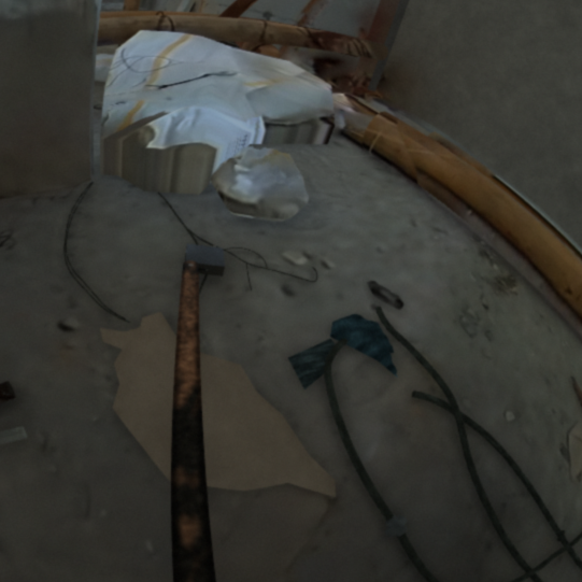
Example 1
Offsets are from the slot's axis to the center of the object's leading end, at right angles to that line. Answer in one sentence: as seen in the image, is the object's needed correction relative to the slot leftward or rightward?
Its needed correction is rightward.
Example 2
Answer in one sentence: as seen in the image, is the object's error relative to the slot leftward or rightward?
Its error is leftward.
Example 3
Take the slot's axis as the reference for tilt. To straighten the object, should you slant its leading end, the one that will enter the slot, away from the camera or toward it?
toward
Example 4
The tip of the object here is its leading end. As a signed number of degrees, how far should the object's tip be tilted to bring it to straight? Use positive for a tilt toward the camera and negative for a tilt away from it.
+6.5°
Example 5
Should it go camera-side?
No.
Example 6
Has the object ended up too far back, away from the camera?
No
